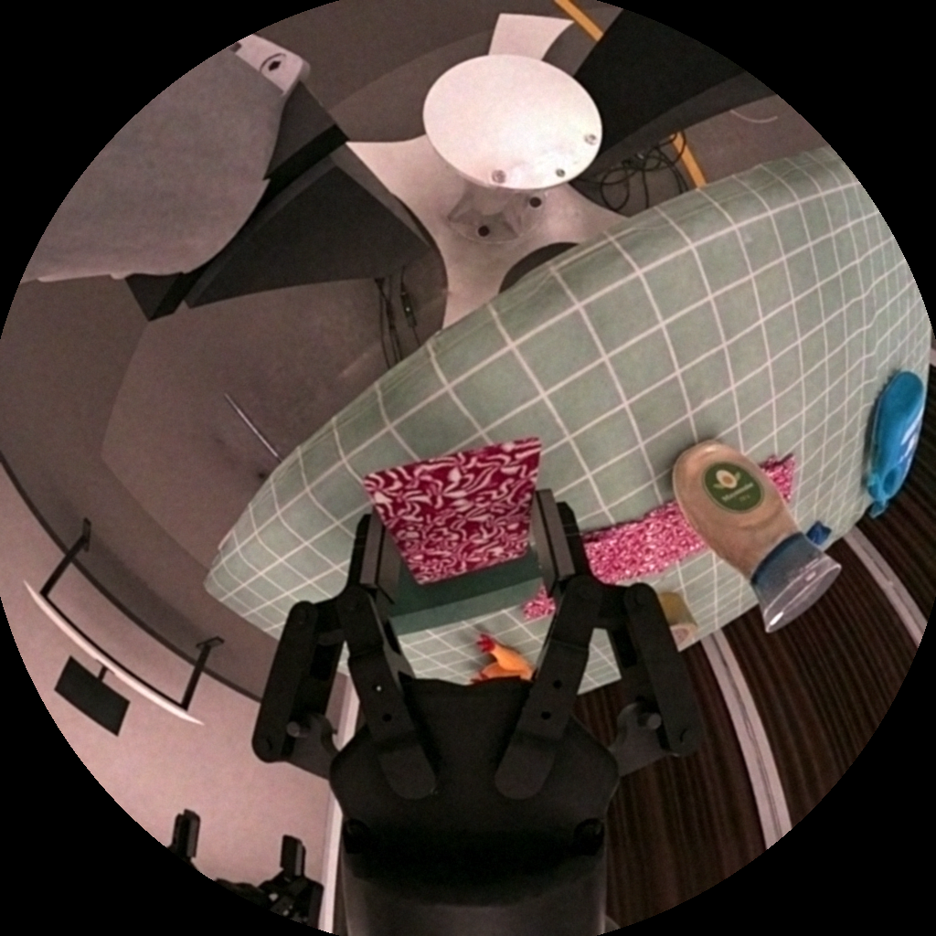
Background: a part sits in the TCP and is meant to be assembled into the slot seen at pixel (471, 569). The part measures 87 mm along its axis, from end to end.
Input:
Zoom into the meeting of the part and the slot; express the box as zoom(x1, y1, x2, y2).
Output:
zoom(340, 430, 610, 700)
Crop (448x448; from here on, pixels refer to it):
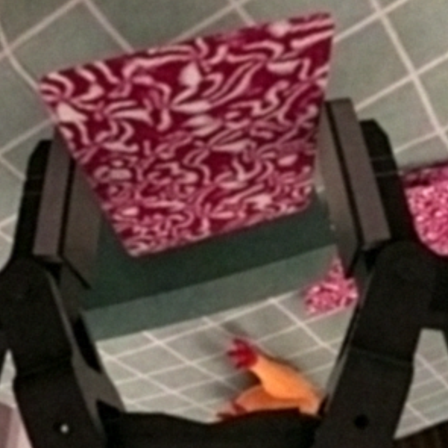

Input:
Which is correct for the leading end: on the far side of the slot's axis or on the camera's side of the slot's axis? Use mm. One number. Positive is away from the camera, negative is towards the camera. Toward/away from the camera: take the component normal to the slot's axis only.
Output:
-16.3

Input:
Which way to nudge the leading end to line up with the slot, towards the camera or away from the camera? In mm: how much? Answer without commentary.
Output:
away, 16.3 mm

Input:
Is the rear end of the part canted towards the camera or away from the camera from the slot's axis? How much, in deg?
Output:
towards, 1°

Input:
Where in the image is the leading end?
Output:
(220, 233)

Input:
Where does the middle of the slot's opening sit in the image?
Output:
(218, 232)

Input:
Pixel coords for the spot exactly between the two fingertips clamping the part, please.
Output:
(206, 135)

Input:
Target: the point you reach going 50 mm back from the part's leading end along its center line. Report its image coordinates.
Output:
(204, 149)

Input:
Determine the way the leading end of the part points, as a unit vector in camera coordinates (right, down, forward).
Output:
[0.08, 0.64, 0.76]

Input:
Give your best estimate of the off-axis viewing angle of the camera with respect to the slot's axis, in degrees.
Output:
25°

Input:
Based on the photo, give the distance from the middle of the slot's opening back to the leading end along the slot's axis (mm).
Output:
34.6 mm

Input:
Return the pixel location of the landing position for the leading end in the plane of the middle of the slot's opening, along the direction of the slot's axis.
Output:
(226, 271)

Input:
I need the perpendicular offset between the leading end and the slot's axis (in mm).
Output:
16.4 mm
